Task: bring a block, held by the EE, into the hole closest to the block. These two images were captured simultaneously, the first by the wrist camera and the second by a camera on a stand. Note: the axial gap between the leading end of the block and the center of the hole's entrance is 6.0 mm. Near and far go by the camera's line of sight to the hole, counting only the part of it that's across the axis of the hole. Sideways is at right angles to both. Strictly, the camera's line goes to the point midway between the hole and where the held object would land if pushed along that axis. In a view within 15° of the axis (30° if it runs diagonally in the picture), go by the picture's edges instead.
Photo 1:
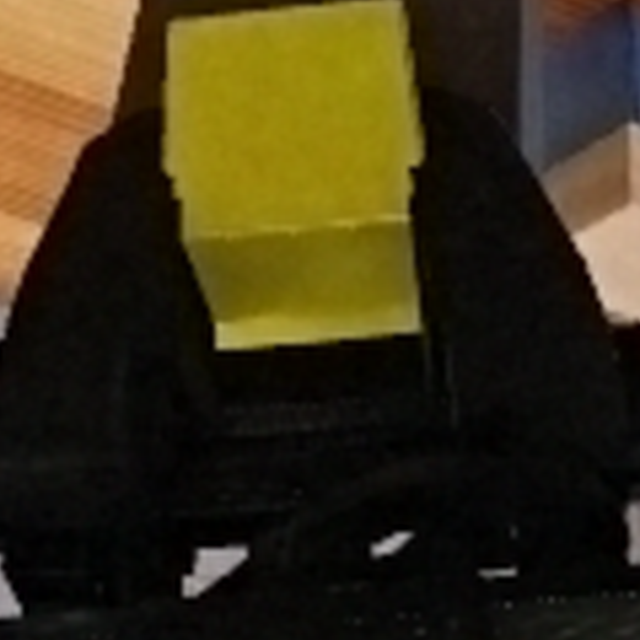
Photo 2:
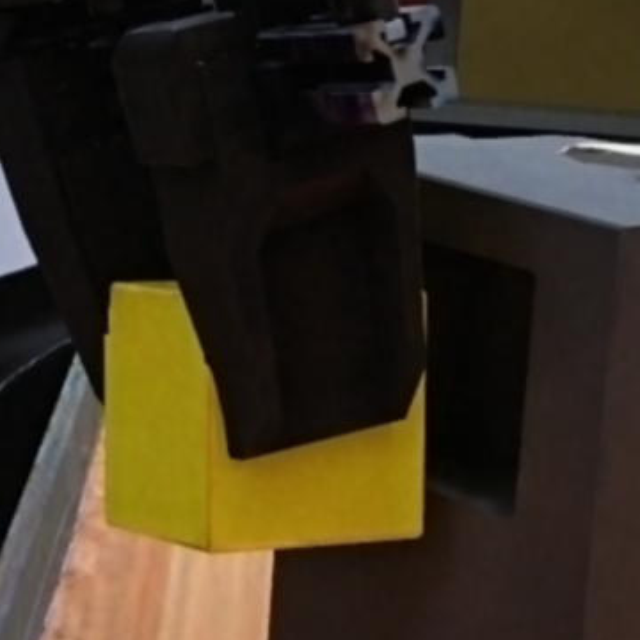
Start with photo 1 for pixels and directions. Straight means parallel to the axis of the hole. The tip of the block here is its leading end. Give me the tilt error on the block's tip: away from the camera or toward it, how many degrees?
Away from the camera, 5°
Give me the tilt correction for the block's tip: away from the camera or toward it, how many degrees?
Toward the camera, 5°
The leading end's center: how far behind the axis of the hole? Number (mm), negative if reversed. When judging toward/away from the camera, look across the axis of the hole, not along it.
0.5
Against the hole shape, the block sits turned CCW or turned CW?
CCW
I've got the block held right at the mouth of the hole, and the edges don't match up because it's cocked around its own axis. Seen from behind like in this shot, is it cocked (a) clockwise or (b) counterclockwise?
b
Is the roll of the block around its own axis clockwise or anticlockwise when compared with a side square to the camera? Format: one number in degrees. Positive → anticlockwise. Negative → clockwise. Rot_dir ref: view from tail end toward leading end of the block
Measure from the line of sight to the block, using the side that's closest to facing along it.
-8
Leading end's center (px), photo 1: (318, 236)
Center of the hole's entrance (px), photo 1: (269, 295)
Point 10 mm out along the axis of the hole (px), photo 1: (247, 259)
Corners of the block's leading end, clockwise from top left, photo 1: (207, 149), (418, 127), (441, 330), (209, 351)
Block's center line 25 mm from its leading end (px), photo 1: (295, 131)
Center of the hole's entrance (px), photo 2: (446, 371)
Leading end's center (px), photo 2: (366, 403)
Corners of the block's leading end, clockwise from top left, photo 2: (310, 276), (428, 289), (426, 538), (308, 510)
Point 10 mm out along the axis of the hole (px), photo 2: (382, 378)
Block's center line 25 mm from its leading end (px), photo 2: (185, 412)
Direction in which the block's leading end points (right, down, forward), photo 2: [0.85, -0.02, 0.52]
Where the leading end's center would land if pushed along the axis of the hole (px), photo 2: (403, 399)
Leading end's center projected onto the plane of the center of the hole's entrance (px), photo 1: (329, 258)
